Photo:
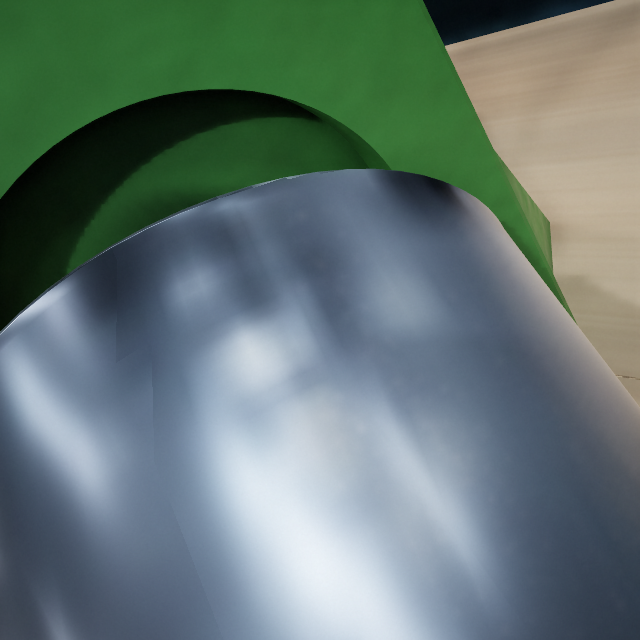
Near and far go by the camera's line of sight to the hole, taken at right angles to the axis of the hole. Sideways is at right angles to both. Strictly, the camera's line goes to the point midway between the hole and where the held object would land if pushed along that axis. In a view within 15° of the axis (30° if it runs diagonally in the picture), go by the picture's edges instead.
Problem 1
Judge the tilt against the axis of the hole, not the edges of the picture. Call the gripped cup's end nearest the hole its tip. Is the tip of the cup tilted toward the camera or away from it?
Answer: toward

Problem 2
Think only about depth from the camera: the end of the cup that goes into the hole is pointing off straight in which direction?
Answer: Toward the camera

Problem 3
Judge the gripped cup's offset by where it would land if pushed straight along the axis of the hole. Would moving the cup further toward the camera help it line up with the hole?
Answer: Yes

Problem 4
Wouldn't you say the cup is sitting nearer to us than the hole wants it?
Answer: No

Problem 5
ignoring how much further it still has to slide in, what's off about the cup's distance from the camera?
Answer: it's too far
